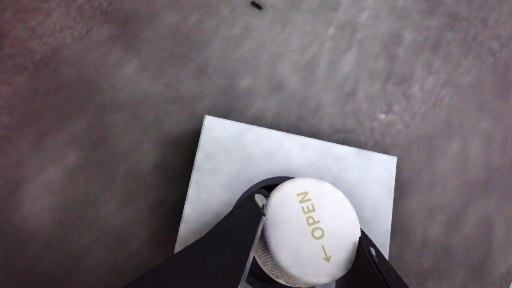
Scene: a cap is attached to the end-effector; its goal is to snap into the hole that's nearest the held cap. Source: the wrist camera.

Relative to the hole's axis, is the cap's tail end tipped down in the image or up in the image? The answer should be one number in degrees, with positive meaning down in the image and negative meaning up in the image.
-13

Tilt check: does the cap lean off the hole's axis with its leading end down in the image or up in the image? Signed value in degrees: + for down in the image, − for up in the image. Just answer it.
13

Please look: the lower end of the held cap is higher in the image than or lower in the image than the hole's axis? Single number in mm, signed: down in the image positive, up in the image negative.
0.2

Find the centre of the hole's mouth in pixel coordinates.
(284, 234)

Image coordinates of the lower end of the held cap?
(295, 236)

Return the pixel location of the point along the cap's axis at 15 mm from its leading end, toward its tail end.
(313, 226)

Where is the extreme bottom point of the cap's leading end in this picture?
(300, 287)

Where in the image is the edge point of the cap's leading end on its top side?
(290, 190)

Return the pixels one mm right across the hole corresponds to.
2.9

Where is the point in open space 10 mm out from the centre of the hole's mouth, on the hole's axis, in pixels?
(292, 236)

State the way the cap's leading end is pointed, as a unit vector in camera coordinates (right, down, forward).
[-0.23, 0.41, 0.88]

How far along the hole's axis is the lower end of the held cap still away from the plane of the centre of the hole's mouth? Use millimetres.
Can't tell exactly from nearly end-on: about 2 to 15 mm. A side view would help.

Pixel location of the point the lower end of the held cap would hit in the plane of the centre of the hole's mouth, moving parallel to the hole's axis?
(291, 235)
